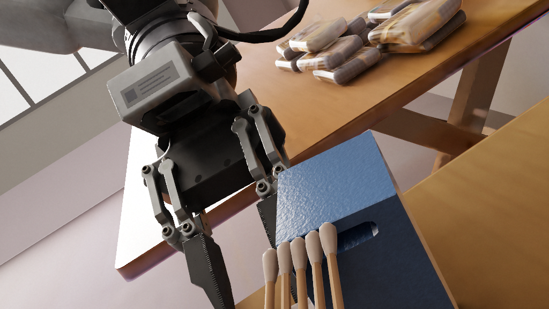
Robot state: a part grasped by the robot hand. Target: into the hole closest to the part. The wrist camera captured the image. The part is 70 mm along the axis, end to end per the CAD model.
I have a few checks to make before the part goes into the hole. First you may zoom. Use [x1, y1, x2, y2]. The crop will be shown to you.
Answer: [140, 39, 410, 309]
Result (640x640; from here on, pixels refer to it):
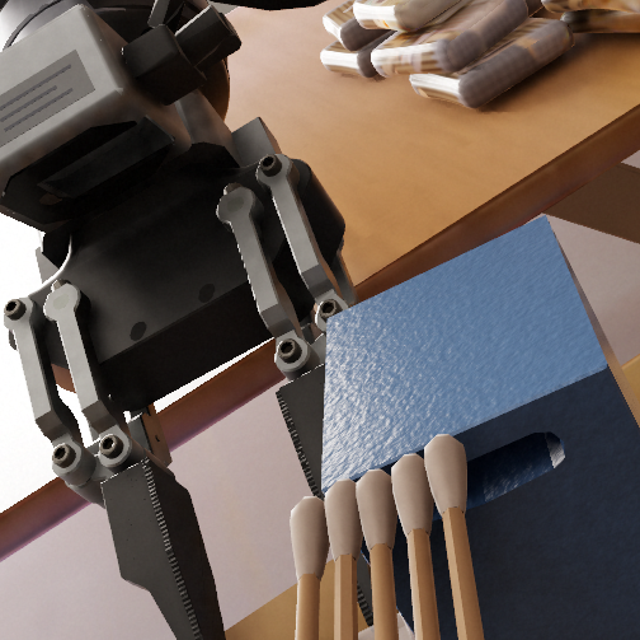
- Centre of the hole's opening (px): (477, 482)
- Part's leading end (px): (379, 472)
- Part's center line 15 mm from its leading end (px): (384, 556)
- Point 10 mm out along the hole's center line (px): (486, 535)
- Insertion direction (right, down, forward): [0.02, -0.41, 0.91]
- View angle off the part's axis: 34 deg
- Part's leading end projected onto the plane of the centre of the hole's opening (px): (379, 457)
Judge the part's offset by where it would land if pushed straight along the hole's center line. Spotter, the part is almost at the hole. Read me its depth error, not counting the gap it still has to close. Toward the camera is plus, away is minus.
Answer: +4.7 mm
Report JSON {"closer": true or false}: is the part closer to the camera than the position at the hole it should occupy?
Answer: {"closer": true}
